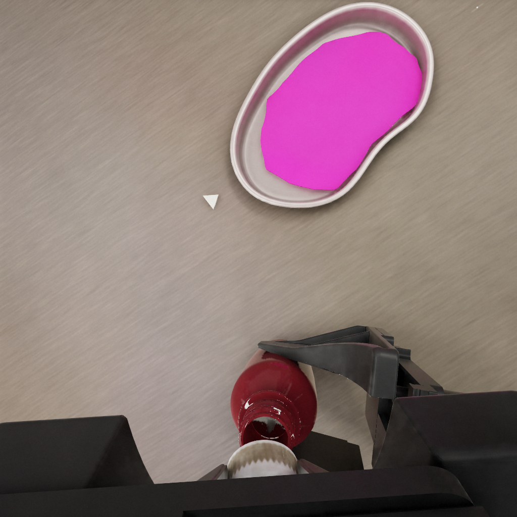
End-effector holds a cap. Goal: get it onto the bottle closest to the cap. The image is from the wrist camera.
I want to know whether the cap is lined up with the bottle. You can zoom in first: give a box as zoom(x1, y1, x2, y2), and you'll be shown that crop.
zoom(200, 347, 370, 517)
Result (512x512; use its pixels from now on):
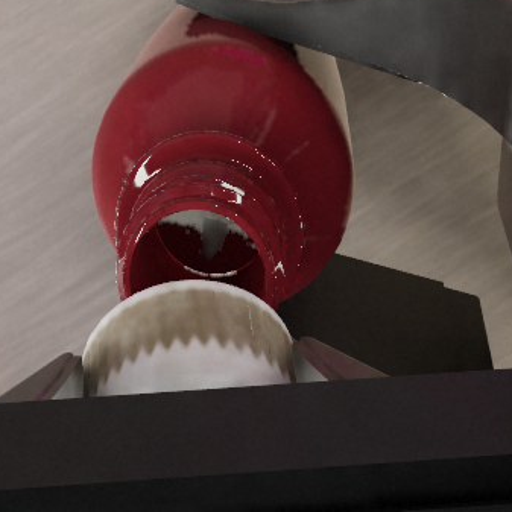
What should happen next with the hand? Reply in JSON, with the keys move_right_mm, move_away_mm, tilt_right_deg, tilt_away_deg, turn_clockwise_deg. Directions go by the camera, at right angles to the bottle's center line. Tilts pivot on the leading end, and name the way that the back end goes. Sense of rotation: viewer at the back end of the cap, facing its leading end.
{"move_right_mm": -1.4, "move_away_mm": -4.3, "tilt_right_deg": -14, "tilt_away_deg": -17, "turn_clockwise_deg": 0}
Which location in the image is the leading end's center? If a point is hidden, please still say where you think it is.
(188, 368)
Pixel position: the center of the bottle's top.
(197, 280)
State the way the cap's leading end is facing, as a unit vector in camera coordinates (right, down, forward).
[-0.06, -0.25, 0.97]
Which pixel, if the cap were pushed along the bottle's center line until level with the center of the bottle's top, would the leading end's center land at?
(200, 310)
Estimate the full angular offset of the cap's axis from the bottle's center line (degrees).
22
